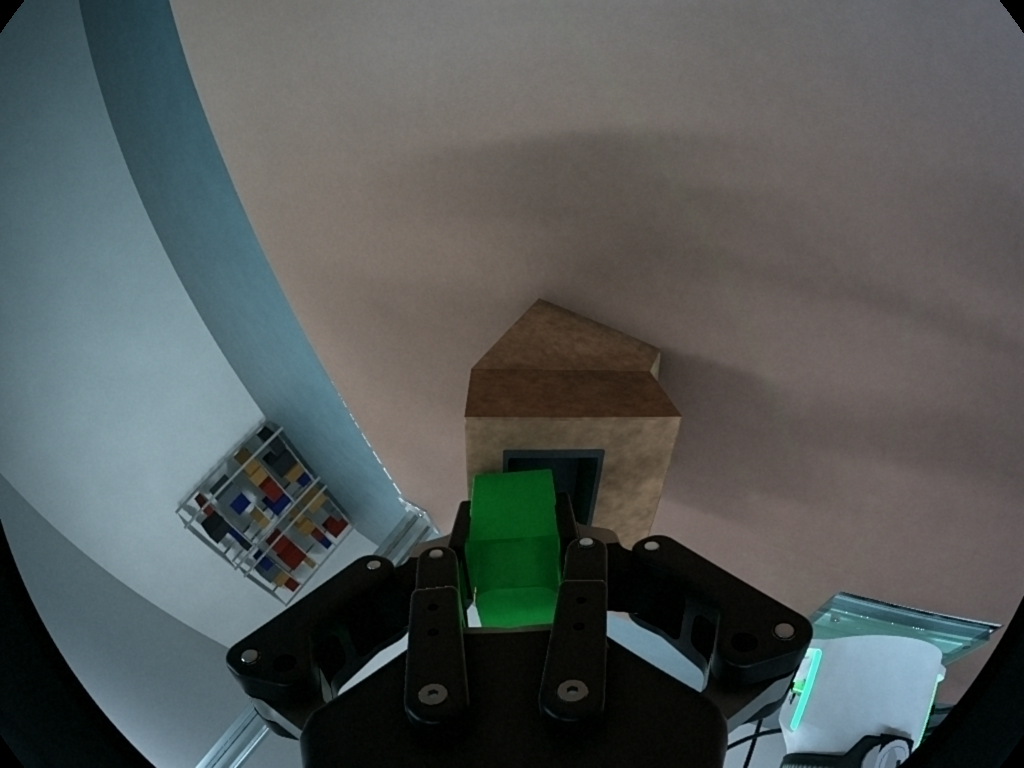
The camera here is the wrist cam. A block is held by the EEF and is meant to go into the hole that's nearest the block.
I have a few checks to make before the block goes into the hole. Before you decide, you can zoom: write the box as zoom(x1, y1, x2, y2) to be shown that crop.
zoom(400, 410, 640, 650)
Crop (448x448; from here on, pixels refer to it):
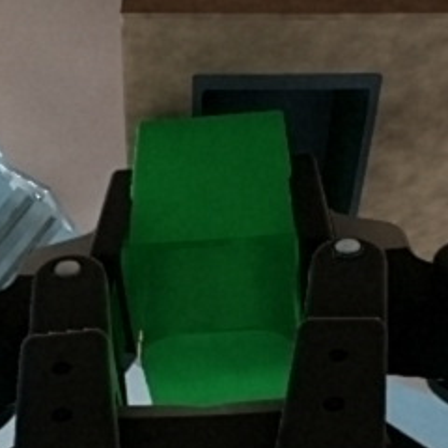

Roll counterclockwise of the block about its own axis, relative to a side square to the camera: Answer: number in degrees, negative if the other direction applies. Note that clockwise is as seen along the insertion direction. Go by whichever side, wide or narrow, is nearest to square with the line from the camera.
3.2

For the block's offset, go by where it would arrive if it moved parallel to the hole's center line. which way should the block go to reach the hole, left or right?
right

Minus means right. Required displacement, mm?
-13 mm

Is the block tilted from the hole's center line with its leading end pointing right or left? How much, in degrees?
0.7° right

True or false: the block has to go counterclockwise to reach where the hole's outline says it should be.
False.

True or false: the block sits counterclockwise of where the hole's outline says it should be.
True.
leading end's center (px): [221, 218]
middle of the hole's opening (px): [276, 203]
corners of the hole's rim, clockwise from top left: [202, 89], [371, 88], [334, 289], [197, 293]
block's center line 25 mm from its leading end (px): [224, 298]
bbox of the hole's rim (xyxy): [197, 88, 371, 293]
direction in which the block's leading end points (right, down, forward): [-0.01, -0.43, 0.90]
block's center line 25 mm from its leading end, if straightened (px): [225, 299]
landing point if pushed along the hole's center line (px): [221, 213]
